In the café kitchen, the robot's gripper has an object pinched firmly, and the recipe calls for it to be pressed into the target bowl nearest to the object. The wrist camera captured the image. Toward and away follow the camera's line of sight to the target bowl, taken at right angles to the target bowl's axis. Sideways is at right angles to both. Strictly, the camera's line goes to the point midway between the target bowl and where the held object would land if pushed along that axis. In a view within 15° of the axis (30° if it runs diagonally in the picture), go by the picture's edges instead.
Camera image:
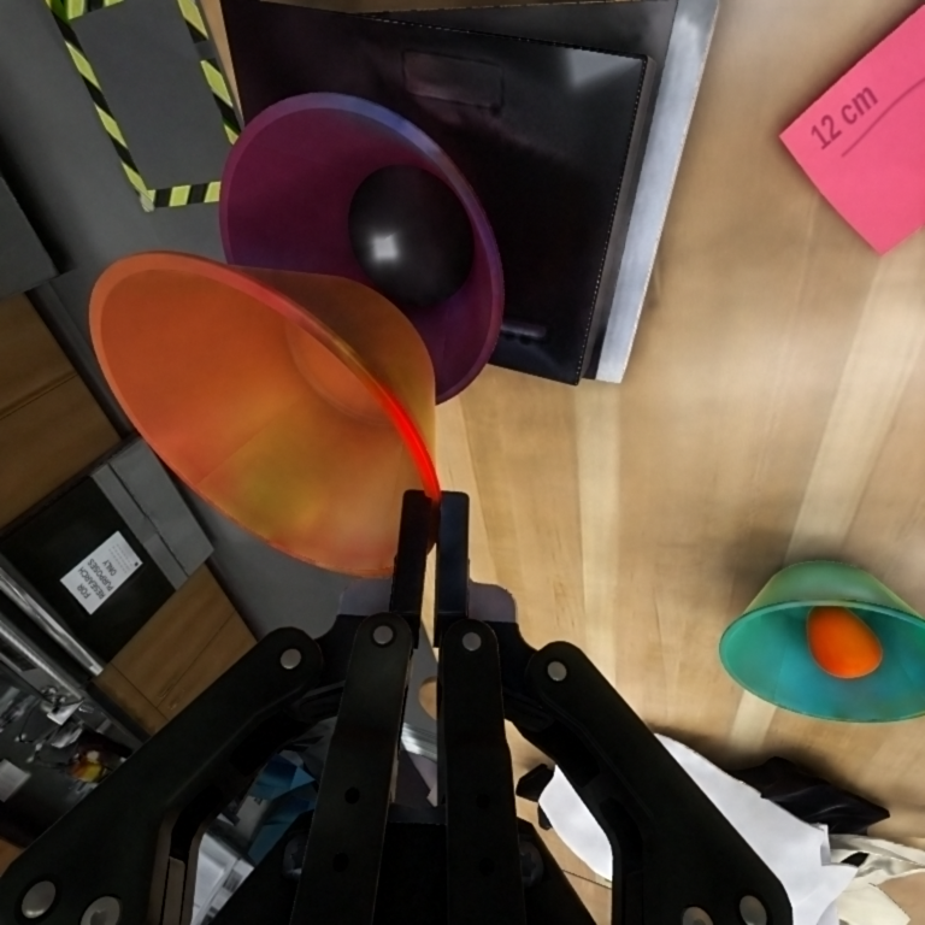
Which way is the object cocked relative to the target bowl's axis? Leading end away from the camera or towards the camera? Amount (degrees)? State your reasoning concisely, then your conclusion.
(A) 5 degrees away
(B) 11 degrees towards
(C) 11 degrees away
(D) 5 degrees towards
If it were straight, the object would be seen about 43° from end-on
It's seen about 48° from end-on
Its rear end leans 48 - 43 = 5° away from the camera, so its leading end points towards the camera
Answer: D
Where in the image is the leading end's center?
(360, 356)
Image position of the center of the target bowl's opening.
(353, 281)
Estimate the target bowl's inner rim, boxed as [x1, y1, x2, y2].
[227, 111, 489, 402]
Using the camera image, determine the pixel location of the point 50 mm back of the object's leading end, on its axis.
(276, 440)
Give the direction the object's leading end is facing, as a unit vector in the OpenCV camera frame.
[0.40, -0.66, 0.64]
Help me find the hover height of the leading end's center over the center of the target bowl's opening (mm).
22.7 mm
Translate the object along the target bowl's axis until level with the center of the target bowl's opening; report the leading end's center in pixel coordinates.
(387, 329)
